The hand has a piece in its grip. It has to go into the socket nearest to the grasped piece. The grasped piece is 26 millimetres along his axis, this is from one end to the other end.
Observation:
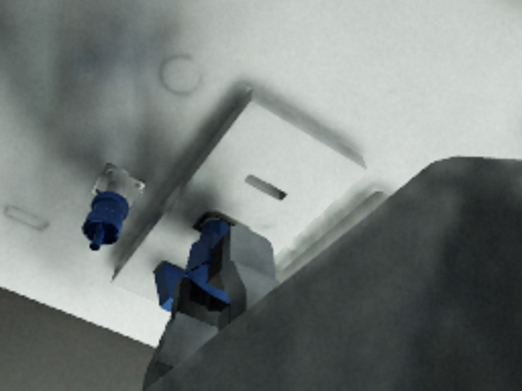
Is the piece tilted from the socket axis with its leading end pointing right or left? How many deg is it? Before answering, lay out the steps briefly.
Leading end at (224, 233)
10 mm back along its center line: (221, 251)
If it were straight, that would be at (223, 252)
The difference has a component of 1.5 px left
At about 2.61 px/mm, that's 1.5 / 2.61 = 0.6 mm
Its back end leans asin(0.6 / 10) = 3° that way, so its leading end points right
Answer: Right, 3°

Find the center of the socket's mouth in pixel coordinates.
(224, 229)

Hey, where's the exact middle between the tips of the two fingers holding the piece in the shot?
(222, 258)

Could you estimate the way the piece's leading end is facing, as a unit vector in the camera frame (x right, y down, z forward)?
[0.14, -0.58, 0.80]

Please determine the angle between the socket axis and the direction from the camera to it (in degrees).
45°

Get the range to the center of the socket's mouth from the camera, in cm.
17.2 cm

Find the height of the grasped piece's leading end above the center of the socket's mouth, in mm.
2.2 mm

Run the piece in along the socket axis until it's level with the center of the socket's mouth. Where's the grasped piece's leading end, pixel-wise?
(224, 229)
